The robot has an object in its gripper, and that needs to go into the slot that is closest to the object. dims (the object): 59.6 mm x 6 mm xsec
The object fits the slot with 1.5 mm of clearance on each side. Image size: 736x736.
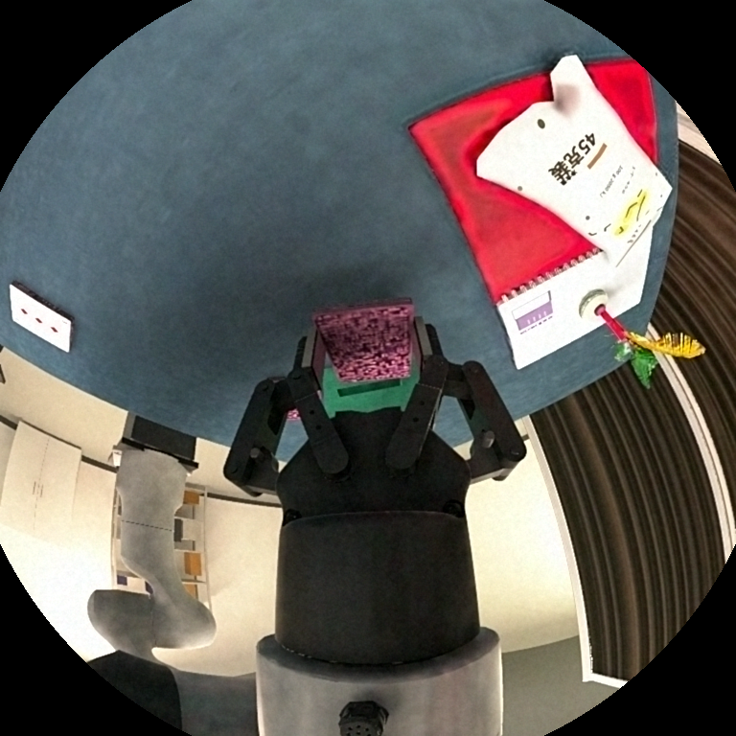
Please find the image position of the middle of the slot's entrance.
(369, 387)

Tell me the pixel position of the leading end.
(374, 376)

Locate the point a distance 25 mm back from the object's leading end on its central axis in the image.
(372, 362)

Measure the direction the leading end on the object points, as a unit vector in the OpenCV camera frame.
[0.10, 0.48, 0.87]

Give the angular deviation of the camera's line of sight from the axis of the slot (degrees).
31

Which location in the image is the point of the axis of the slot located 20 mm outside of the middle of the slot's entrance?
(366, 376)

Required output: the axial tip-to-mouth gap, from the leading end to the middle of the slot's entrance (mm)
31.9

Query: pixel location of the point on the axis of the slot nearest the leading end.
(365, 368)

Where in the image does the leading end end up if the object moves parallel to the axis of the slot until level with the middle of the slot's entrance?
(377, 395)

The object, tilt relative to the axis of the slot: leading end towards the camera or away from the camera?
away

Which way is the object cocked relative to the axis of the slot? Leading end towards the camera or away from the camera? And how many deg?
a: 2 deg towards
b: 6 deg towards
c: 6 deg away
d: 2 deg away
c

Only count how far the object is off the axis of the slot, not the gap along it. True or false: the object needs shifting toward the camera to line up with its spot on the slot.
False

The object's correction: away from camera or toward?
Away from the camera.

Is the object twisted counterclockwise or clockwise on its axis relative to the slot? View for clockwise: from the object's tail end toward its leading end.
clockwise

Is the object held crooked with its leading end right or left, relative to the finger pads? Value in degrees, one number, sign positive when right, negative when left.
0
